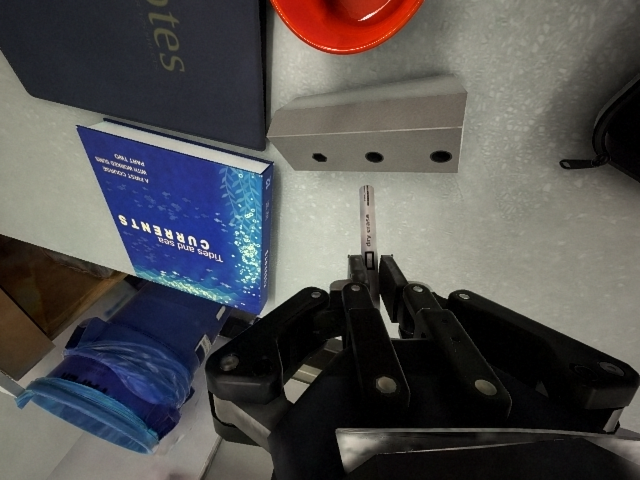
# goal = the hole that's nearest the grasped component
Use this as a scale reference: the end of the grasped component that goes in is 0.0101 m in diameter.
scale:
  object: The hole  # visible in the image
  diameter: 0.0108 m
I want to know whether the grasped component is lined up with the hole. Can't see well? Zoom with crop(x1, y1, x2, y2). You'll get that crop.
crop(320, 140, 440, 260)
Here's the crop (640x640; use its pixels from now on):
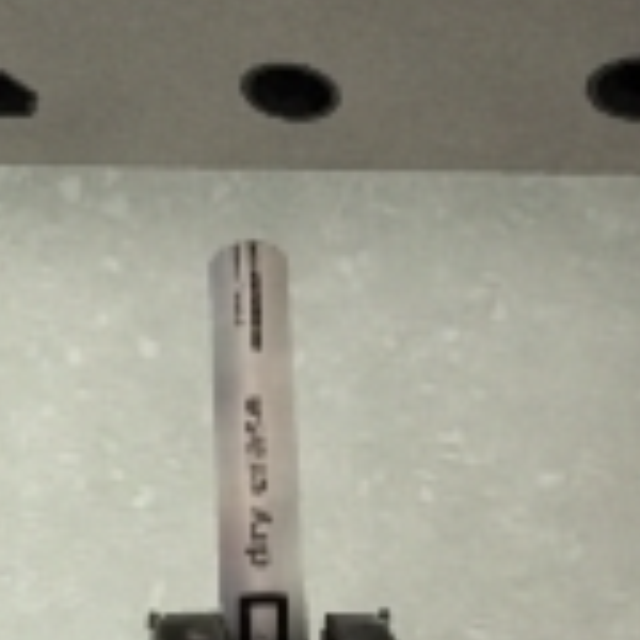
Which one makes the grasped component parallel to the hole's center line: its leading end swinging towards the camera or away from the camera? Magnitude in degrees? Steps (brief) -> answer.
If it were straight, the grasped component would be seen about 63° from end-on
It's seen about 58° from end-on
Its back end leans 63 - 58 = 5° towards the camera, so its leading end points away from the camera
Answer: 5° towards
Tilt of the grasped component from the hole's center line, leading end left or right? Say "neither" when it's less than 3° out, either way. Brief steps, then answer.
Leading end at (248, 259)
30 mm back along its center line: (257, 471)
If it were straight, that would be at (197, 473)
The difference has a component of 56.9 px right
At about 8.18 px/mm, that's 56.9 / 8.18 = 7.0 mm
Its back end leans asin(7.0 / 30) = 13° that way, so its leading end points left
Answer: Left
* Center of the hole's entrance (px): (289, 92)
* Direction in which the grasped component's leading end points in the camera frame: [0.02, -0.93, 0.36]
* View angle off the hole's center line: 57°
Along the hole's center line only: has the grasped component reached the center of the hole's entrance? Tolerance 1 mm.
No
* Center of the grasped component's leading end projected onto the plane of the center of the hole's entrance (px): (285, 99)
